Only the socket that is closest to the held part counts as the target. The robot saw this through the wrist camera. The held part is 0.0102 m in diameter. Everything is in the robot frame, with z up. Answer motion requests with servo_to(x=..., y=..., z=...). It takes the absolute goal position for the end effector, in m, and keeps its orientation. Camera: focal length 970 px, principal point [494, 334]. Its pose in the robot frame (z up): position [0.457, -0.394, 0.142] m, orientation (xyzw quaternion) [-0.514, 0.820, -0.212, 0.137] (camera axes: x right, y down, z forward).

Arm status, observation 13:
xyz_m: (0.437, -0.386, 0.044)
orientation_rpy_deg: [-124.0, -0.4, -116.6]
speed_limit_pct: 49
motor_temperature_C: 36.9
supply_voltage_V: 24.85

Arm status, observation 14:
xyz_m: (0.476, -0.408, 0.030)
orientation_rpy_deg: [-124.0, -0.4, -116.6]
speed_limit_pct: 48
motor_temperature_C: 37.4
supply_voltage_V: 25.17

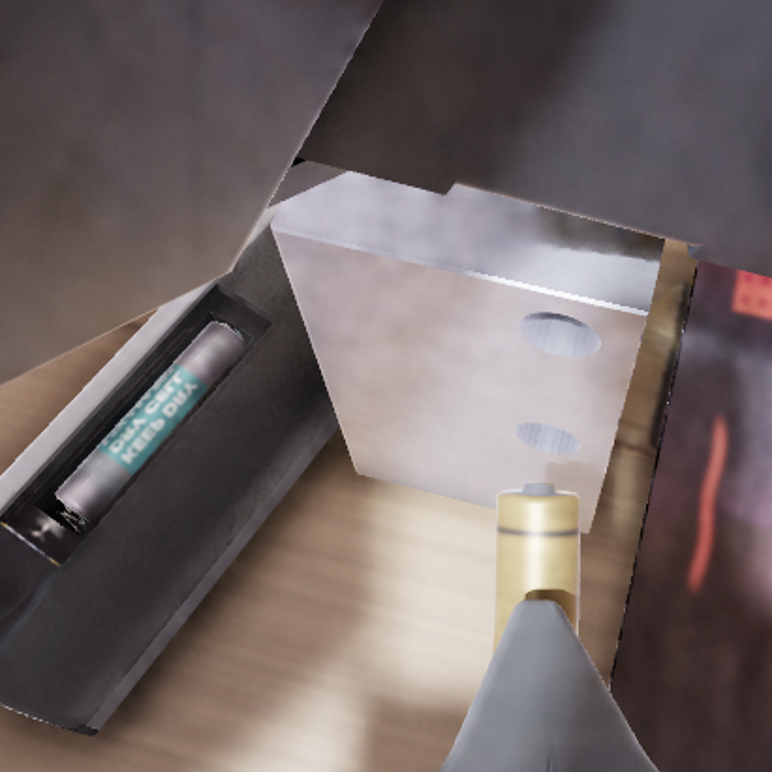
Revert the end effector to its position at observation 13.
servo_to(x=0.437, y=-0.386, z=0.044)
